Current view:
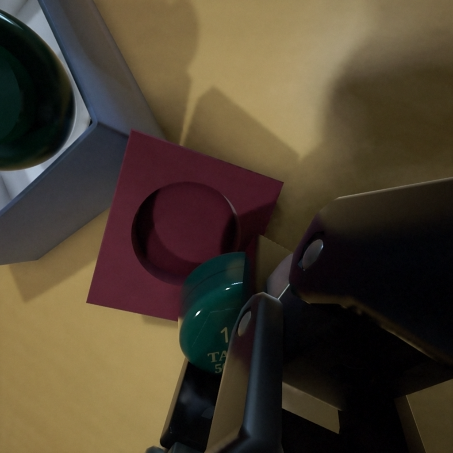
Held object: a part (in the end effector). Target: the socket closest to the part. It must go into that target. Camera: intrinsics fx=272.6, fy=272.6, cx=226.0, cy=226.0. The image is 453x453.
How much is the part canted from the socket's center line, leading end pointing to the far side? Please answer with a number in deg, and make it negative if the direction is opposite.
-14

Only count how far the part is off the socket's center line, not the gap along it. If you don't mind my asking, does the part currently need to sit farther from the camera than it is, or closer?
closer

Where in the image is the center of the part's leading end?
(232, 296)

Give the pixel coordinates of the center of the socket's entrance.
(187, 236)

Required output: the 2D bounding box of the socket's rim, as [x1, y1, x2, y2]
[131, 181, 240, 286]

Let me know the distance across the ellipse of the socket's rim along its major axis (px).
110

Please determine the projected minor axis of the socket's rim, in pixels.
104

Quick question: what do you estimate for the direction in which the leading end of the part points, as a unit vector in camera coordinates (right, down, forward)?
[-0.19, -0.46, 0.87]

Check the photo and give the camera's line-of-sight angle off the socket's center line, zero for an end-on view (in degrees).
16

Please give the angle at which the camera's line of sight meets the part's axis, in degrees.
44

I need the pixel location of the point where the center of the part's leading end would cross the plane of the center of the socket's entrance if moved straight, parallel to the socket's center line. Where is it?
(226, 279)
